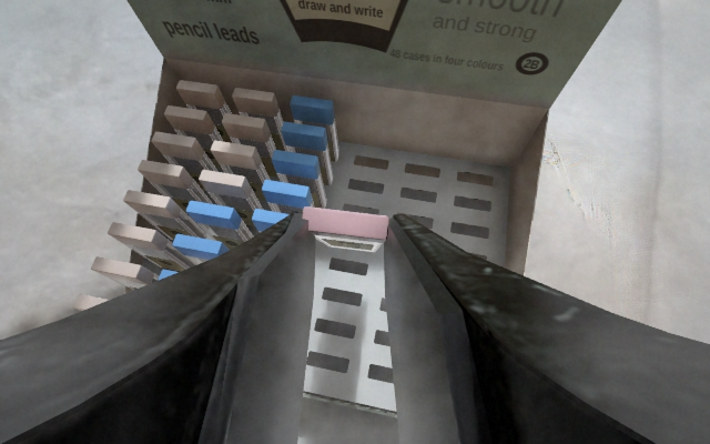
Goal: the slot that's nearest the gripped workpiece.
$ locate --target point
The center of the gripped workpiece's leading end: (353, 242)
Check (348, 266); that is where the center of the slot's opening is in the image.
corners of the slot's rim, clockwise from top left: (331, 257), (368, 264), (366, 276), (328, 269)
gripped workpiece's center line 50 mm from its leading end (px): (348, 232)
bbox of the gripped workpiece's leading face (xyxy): [329, 233, 377, 252]
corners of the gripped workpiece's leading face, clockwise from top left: (330, 233), (377, 238), (375, 252), (329, 247)
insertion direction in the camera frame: [0.04, 0.40, 0.92]
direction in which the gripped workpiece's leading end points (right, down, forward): [0.02, 0.11, 0.99]
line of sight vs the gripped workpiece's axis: 3.5°
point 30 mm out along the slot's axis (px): (344, 243)
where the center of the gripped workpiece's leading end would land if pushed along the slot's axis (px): (355, 267)
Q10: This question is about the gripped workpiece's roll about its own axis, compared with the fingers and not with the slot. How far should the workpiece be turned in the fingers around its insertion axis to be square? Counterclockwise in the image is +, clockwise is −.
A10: 6.7°
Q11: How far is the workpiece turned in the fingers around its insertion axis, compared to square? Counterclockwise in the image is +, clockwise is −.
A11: -6.7°
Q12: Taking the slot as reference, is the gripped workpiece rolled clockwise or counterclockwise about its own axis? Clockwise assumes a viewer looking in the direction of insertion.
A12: counterclockwise
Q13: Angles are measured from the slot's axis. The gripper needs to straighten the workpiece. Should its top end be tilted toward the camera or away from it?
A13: away
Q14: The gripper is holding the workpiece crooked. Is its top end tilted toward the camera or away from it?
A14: toward
